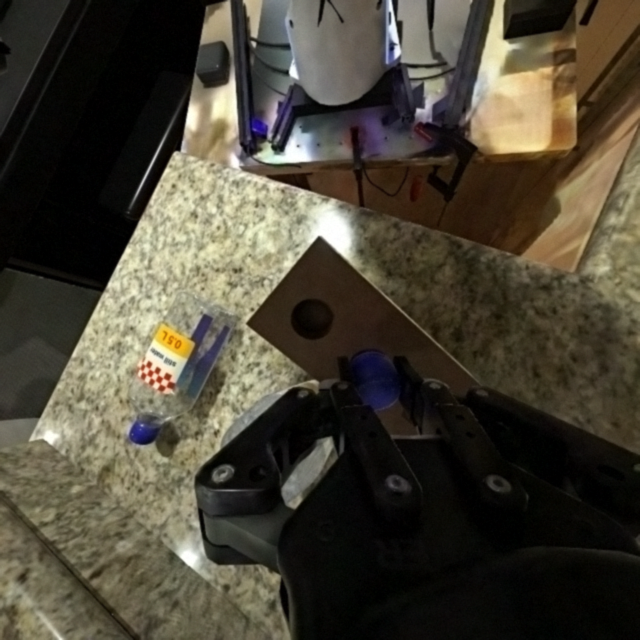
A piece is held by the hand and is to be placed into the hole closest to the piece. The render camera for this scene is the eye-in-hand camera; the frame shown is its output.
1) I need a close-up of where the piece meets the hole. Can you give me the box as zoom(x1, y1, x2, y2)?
zoom(270, 310, 410, 450)
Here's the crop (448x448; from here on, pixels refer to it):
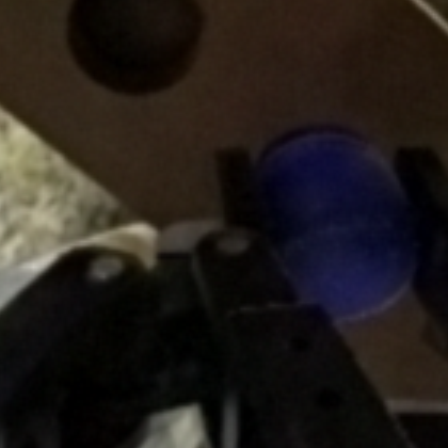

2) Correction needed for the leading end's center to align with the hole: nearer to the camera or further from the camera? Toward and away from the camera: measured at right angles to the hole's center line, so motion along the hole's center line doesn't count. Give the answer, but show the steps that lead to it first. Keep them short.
Leading end at (318, 188), hole at (317, 184)
Gap along the axis ≈ 30.2 mm
Pushed straight in, it lands at (302, 126)
Its miss has a component of 60.6 px nearer to the camera
Scale that way ≈ 3.75 px/mm
Offset = 60.6 / 3.75 = 16.2 mm
Answer: further

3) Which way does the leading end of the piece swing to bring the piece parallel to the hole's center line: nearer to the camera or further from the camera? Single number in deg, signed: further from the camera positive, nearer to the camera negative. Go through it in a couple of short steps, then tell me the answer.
Leading end at (318, 188)
20 mm back along its center line: (337, 258)
If it were straight, that would be at (333, 243)
The difference has a component of 16.4 px further from the camera
At about 4.81 px/mm, that's 16.4 / 4.81 = 3.4 mm
Its tail end leans asin(3.4 / 20) = 10° that way, so its leading end points nearer to the camera
Answer: 10
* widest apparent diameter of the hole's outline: 134 px
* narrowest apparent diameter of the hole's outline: 117 px
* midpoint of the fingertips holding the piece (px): (319, 191)
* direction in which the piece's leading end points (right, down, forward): [0.00, -0.46, 0.89]
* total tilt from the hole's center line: 10 degrees
